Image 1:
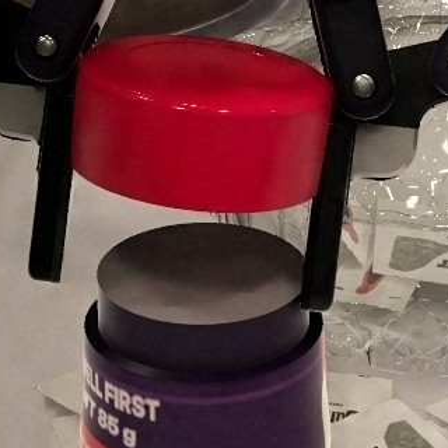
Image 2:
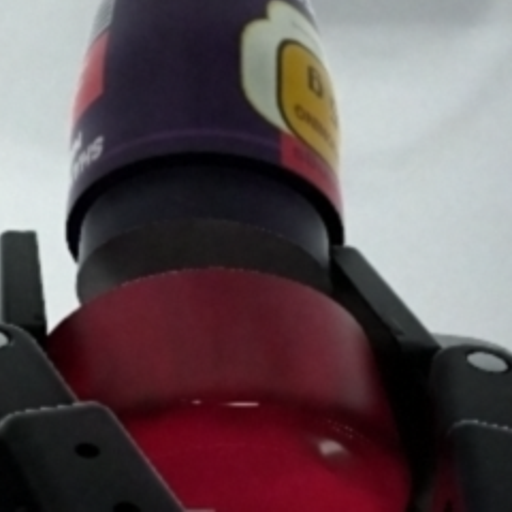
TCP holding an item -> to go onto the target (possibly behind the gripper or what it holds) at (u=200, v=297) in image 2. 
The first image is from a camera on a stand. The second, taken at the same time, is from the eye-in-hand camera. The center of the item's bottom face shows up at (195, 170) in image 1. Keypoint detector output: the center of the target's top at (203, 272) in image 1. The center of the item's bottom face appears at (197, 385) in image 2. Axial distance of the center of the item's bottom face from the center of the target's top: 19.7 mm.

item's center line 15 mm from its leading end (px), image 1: (203, 97)
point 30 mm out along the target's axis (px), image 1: (201, 136)
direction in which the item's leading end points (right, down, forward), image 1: [-0.13, 0.93, 0.33]
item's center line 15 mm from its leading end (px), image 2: (212, 474)
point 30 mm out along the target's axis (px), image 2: (200, 469)
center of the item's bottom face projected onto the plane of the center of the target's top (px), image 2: (197, 276)
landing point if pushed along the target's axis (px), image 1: (197, 258)
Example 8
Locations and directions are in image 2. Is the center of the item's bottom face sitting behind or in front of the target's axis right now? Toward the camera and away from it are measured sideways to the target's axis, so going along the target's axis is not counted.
in front
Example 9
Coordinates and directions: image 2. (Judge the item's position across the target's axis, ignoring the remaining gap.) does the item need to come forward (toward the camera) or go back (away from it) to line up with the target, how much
back, 6 mm
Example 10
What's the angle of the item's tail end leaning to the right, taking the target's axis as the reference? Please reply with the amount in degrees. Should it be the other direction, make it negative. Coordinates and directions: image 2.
+8
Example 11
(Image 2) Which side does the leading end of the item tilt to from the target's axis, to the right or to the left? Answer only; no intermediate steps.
left
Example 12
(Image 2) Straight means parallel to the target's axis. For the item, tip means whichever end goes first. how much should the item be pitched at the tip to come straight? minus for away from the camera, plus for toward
+8°
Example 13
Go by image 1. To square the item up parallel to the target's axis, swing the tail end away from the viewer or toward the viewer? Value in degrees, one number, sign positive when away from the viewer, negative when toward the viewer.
-9
